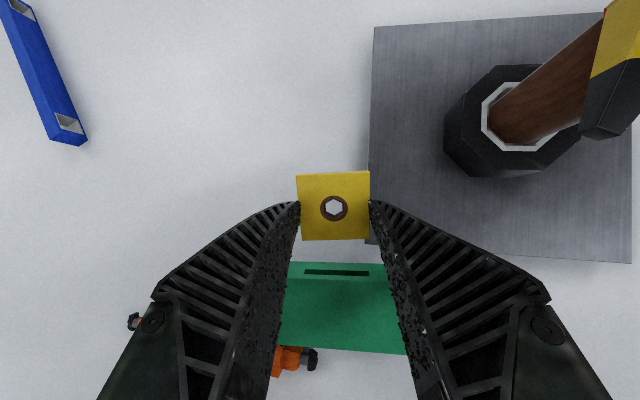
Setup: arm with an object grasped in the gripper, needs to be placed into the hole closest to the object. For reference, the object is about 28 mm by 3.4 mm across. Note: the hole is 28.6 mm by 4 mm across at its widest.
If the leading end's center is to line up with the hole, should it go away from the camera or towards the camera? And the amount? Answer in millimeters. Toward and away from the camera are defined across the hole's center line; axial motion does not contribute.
0 mm
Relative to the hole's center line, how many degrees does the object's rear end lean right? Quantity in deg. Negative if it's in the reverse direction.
0
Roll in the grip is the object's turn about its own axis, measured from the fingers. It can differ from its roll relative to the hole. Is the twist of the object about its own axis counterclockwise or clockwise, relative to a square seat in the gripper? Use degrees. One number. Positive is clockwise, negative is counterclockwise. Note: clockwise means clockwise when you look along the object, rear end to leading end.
-1
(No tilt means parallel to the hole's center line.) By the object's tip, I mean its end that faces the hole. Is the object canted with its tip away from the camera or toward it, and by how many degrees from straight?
Tip away from the camera, 3°
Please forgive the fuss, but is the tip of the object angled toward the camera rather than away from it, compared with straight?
No
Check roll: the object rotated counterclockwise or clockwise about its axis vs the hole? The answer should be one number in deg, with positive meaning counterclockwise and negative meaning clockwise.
5
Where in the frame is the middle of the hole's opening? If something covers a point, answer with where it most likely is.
(336,272)
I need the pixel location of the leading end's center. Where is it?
(335,238)
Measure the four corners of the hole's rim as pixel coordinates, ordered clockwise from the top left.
(305,269), (369,271), (369,276), (303,274)
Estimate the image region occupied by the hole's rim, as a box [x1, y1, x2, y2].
[303, 269, 369, 276]
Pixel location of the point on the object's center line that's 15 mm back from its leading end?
(333,204)
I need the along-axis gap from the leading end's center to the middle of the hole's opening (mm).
17 mm
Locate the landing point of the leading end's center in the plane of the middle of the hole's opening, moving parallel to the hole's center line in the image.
(336,272)
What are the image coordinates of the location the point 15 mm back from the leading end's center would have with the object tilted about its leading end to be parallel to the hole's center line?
(333,204)
